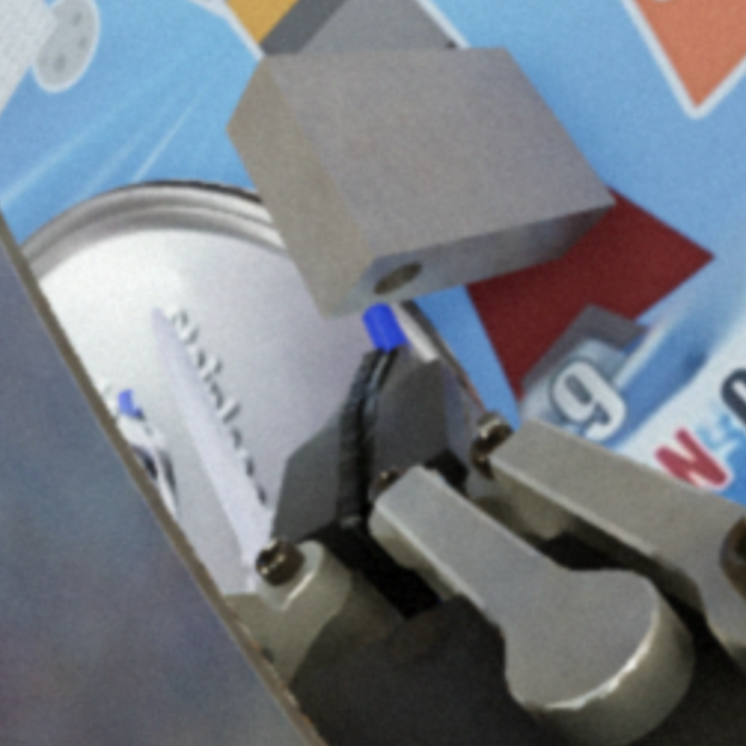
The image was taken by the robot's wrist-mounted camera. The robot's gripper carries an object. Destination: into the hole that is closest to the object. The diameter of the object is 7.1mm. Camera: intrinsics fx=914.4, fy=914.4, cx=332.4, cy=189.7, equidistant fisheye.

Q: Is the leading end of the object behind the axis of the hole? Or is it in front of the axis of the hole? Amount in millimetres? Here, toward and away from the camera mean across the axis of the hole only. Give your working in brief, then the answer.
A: Leading end at (373, 308), hole at (398, 278)
Gap along the axis ≈ 3.7 mm
Pushed straight in, it lands at (364, 292)
Its miss has a component of 4.1 px toward the viewer
Scale that way ≈ 1.74 px/mm
Offset = 4.1 / 1.74 = 2.4 mm
Answer: 2.4 mm in front

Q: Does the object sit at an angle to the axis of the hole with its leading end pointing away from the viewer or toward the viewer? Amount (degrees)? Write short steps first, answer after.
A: If it were straight, the object would be seen about 72° from end-on
It's seen about 66° from end-on
Its tail end leans 72 - 66 = 6° toward the viewer, so its leading end points away from the viewer
Answer: 6° away

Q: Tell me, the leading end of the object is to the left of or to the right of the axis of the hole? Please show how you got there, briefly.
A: Leading end at (373, 308), hole at (398, 278)
Gap along the axis ≈ 3.7 mm
Pushed straight in, it lands at (364, 292)
Its miss has a component of 35.7 px to the left
Scale that way ≈ 5.31 px/mm
Offset = 35.7 / 5.31 = 6.7 mm
Answer: Left

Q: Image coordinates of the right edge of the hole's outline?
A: (422, 264)

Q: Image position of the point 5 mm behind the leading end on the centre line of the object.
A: (384, 331)

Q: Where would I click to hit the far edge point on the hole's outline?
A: (402, 286)

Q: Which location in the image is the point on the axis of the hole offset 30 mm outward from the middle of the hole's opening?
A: (475, 414)

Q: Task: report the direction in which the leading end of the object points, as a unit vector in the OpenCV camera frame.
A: [-0.38, -0.75, 0.53]

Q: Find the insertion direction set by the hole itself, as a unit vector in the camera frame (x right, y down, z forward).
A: [-0.44, -0.78, 0.44]

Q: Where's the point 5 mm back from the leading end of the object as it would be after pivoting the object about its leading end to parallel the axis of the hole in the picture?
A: (386, 331)

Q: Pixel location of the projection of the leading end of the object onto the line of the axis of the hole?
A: (407, 294)
